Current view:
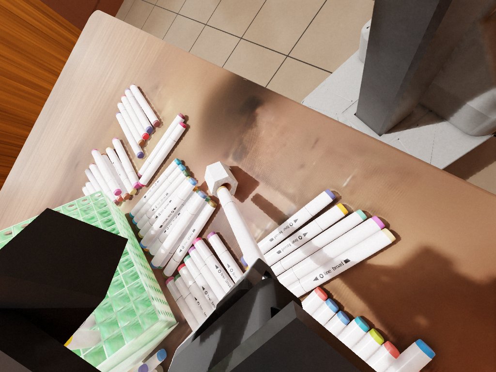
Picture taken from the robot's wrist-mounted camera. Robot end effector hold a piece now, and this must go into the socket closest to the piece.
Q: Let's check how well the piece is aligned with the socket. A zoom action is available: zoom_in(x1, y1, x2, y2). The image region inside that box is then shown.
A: zoom_in(150, 150, 250, 250)
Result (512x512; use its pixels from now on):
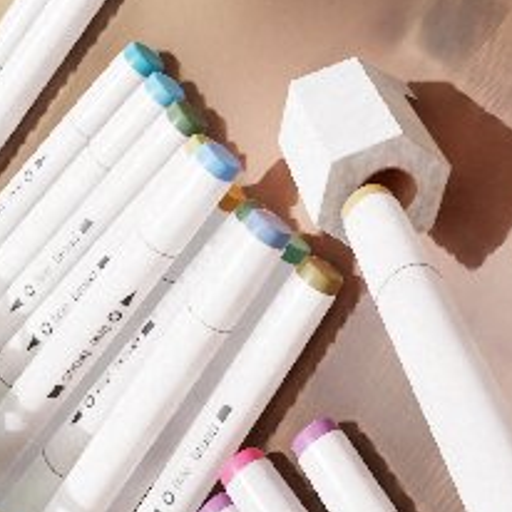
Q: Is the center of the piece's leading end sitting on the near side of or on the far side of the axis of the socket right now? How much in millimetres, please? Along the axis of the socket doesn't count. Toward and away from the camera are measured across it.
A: near side, 4 mm
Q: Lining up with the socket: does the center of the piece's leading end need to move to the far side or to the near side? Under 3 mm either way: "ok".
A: far side
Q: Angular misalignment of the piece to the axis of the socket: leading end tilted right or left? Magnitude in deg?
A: right, 0.8°
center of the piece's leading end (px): (366, 205)
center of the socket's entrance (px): (384, 196)
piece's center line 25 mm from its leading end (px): (394, 262)
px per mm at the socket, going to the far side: 2.9
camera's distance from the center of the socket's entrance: 26.8 cm
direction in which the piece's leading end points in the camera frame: [-0.37, -0.54, 0.75]
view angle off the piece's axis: 38.2°
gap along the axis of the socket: 5 mm
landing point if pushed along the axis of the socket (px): (361, 195)
